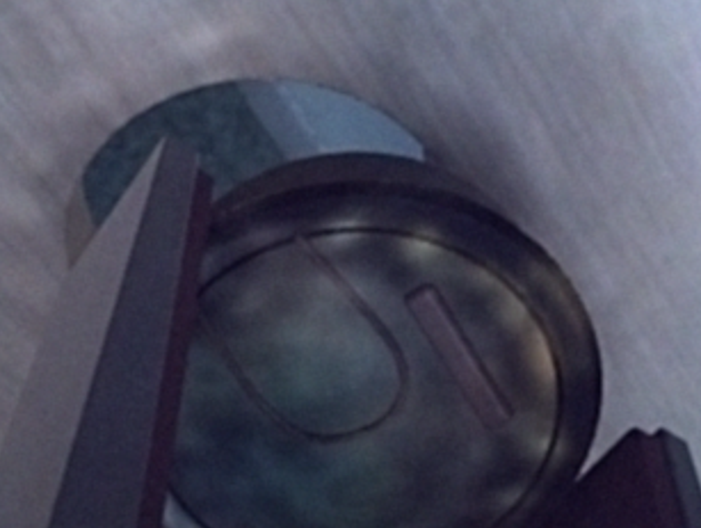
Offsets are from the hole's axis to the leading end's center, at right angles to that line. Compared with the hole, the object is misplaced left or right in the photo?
Right
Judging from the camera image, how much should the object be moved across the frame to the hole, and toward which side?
9.7 mm toward the left
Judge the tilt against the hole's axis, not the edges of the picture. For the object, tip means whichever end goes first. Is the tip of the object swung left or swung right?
It's swung left.
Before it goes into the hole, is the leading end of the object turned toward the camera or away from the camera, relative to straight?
away
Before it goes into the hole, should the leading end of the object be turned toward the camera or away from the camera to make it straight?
toward
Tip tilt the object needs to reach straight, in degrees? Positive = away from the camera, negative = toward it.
-8°
